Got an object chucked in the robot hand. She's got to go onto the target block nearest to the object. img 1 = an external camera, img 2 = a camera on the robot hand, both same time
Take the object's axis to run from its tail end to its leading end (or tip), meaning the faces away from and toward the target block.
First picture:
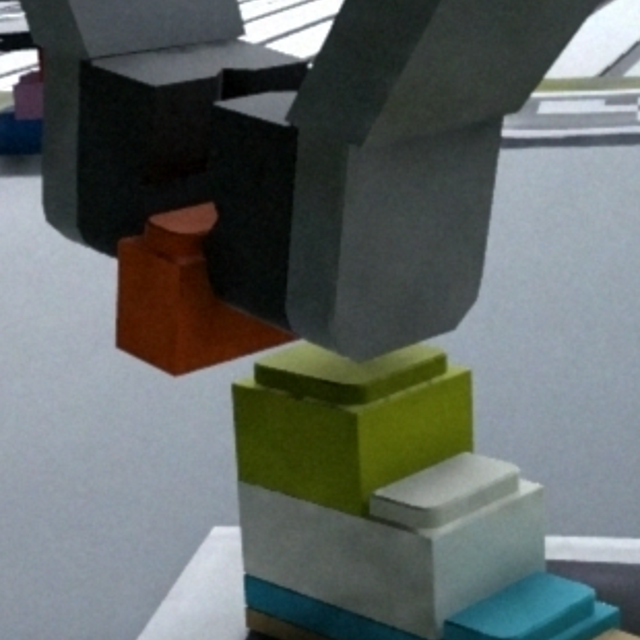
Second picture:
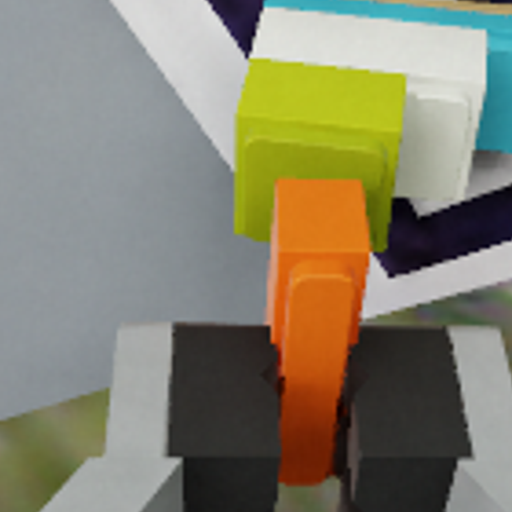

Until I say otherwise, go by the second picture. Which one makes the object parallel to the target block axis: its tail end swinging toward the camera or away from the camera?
Away

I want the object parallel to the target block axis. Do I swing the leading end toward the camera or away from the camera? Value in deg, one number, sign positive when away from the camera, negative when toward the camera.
-2

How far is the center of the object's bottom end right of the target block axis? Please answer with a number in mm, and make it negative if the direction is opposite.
1.2

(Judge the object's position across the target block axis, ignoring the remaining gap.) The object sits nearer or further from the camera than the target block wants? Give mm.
Further, 8.9 mm.

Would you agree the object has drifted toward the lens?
No

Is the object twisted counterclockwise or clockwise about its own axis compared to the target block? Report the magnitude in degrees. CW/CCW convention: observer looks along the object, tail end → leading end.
Clockwise, 1°
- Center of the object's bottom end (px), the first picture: [282, 322]
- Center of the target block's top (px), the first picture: [349, 355]
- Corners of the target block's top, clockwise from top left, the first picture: [242, 362], [345, 327], [457, 349], [354, 388]
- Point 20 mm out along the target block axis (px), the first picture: [339, 139]
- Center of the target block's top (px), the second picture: [311, 198]
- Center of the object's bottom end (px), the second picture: [305, 302]
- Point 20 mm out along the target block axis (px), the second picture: [283, 352]
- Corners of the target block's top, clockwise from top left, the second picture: [241, 134], [389, 151], [375, 258], [240, 242]
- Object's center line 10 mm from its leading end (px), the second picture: [310, 379]
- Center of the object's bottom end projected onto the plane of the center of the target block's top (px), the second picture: [312, 265]
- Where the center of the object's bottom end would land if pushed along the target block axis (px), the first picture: [286, 381]
